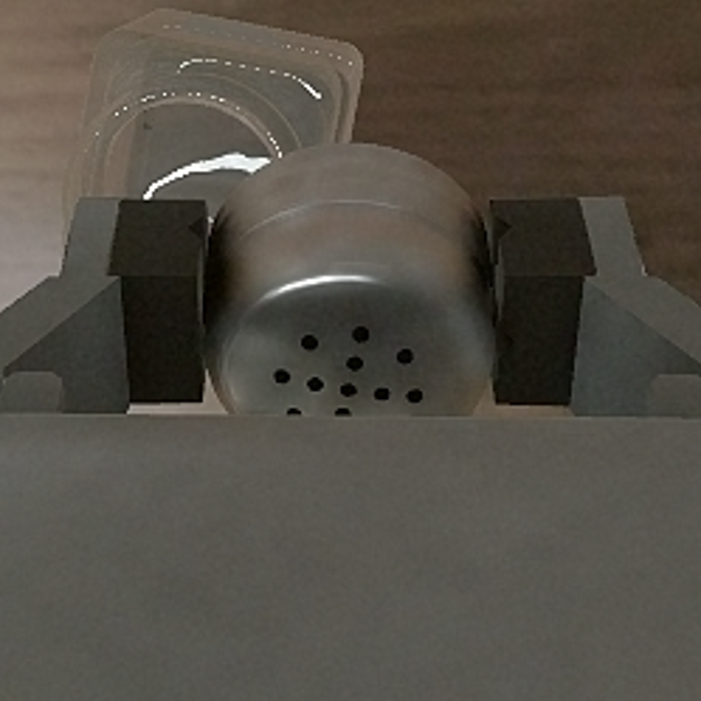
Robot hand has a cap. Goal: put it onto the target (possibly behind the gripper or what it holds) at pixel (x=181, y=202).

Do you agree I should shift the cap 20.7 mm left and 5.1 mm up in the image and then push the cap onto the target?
Not yet. Tilt the cap's rear end 27 degrees up in the image, pivoting on its leading end. Then make that move, and slide it straight on.
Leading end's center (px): (347, 262)
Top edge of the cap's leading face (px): (349, 142)
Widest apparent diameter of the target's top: 243 px
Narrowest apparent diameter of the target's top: 236 px
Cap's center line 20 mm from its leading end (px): (348, 374)
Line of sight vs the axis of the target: 10 degrees
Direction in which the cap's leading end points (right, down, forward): [0.06, -0.55, 0.83]
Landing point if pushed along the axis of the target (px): (348, 244)
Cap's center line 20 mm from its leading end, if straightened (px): (346, 294)
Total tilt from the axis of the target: 27 degrees
